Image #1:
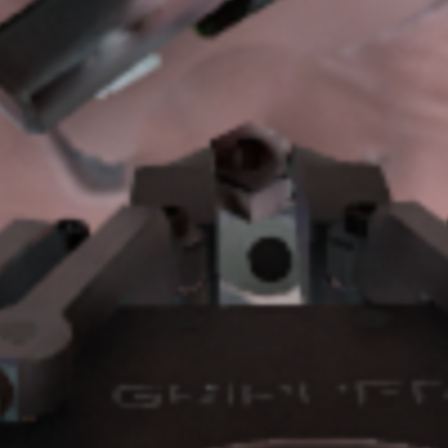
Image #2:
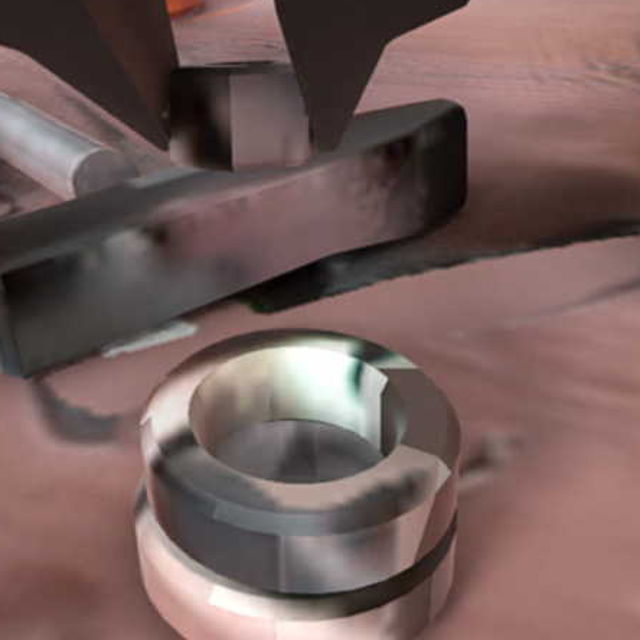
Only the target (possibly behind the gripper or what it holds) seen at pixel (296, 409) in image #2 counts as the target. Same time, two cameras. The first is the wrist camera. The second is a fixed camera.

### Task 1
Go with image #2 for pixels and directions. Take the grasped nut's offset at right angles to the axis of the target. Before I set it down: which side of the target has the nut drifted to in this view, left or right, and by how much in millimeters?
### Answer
Left, 4.5 millimeters
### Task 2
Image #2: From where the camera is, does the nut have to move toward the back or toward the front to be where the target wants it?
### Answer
back
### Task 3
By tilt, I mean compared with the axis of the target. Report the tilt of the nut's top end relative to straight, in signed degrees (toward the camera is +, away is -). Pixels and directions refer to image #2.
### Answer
-14.7°
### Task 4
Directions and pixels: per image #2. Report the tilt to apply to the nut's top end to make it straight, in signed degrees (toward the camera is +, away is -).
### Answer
+14.7°
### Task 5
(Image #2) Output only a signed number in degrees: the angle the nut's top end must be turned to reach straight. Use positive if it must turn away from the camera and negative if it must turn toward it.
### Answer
-14.7
